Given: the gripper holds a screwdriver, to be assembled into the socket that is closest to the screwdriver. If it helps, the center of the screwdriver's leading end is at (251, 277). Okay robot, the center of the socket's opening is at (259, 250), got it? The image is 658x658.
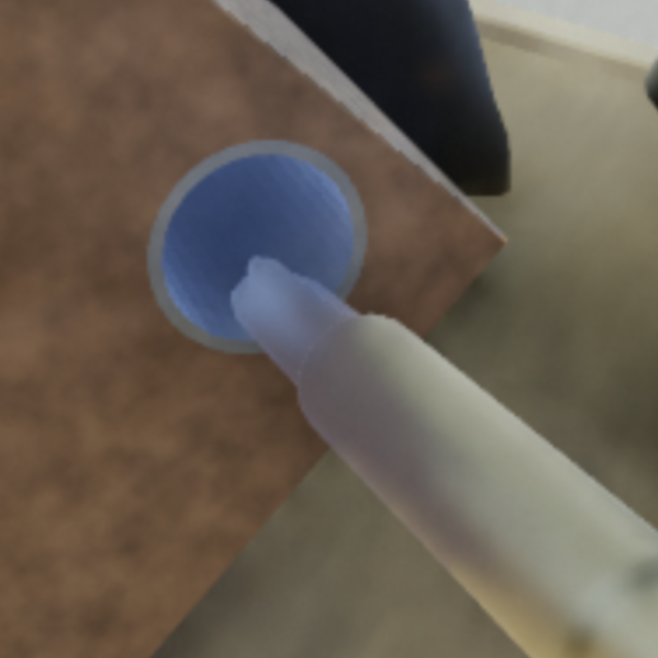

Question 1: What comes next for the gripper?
Tilt the screwdriver's rear end 8.0° down in the image, pivoting on its leading end. Then push it straight in.
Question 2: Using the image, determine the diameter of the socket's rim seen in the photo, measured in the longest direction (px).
200 px
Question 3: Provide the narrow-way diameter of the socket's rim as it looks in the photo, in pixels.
176 px
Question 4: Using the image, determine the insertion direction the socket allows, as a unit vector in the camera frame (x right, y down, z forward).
[-0.29, -0.53, 0.79]
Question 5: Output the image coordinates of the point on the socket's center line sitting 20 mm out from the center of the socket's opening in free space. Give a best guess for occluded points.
(354, 383)
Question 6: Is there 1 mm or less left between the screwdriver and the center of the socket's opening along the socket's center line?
Yes
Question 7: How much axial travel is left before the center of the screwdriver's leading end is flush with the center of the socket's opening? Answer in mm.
0.7 mm
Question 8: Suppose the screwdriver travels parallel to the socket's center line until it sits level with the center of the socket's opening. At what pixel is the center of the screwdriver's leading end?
(248, 273)
